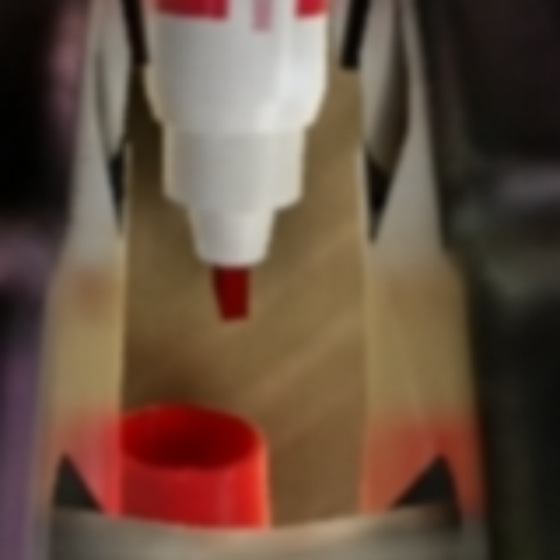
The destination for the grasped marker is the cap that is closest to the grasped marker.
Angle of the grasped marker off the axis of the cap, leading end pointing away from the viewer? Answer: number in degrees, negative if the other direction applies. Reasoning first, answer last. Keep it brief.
If it were straight, the grasped marker would be seen about 68° from end-on
It's seen about 66° from end-on
Its rear end leans 68 - 66 = 2° toward the viewer, so its leading end points away from the viewer
Answer: 2
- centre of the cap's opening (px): [184, 438]
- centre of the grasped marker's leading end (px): [231, 315]
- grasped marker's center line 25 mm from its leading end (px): [237, 73]
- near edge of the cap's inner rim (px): [182, 471]
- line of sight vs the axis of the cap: 61 degrees
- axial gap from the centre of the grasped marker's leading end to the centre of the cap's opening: 13.6 mm
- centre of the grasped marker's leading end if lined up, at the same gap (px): [186, 320]
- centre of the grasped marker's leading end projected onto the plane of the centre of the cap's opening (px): [228, 432]
